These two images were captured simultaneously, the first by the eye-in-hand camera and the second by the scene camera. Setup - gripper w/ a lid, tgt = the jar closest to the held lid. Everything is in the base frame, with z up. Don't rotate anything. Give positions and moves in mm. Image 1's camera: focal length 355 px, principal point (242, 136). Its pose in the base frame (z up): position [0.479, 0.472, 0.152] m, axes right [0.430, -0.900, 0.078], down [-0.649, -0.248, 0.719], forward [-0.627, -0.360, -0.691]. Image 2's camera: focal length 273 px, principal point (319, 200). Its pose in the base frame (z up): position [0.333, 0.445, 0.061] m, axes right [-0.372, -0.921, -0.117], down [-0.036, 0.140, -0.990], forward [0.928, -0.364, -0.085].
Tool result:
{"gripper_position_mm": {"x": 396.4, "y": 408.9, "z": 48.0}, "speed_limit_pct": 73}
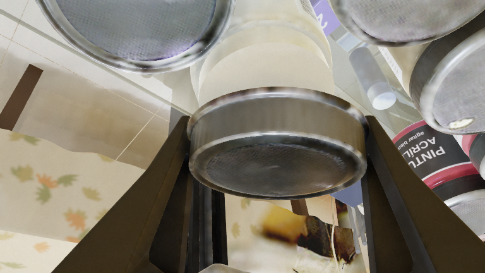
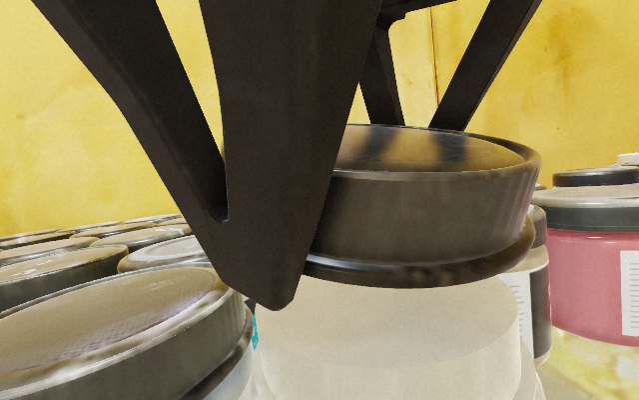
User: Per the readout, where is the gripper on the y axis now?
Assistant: 408.9 mm
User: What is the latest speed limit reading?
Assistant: 73%
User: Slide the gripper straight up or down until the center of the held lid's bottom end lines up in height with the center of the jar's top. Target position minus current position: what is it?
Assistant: {"x": 0.0, "y": 0.0, "z": -23.1}
